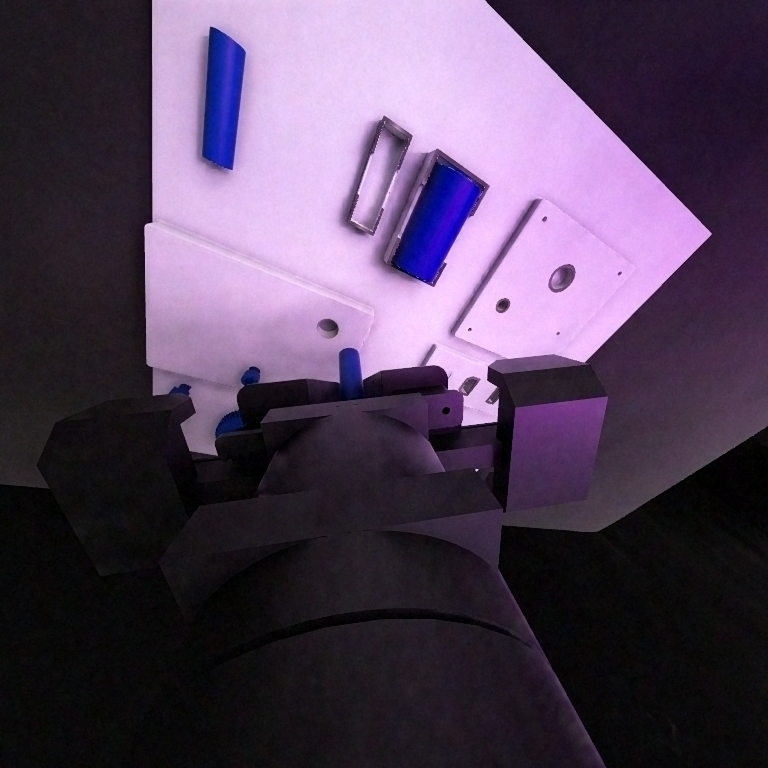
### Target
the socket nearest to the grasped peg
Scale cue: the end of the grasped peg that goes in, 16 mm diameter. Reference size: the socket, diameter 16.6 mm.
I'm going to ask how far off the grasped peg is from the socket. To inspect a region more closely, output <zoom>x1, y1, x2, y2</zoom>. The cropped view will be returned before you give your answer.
<zoom>280, 310, 400, 430</zoom>
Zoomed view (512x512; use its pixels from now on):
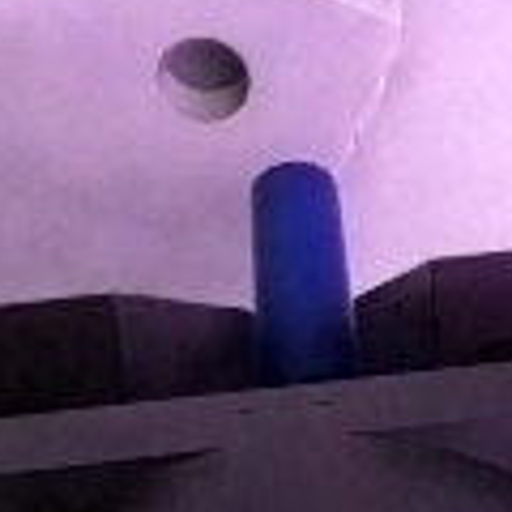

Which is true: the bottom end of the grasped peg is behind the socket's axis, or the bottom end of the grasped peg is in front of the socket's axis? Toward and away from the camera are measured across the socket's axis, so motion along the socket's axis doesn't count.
behind

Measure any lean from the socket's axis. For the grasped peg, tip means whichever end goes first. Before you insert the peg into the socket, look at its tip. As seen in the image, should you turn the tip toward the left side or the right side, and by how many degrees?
The right side, 2 degrees

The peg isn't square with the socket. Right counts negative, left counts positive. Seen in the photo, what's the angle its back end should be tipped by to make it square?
2°

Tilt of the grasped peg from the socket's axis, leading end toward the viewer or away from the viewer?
toward

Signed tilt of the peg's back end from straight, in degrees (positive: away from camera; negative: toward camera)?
+12°

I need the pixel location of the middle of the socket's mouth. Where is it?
(203, 81)

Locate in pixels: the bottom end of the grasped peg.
(294, 193)

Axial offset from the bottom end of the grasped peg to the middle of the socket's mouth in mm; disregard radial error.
18.8 mm

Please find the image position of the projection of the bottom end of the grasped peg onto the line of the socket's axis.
(198, 127)

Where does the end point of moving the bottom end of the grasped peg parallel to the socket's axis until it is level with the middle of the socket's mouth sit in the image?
(292, 145)
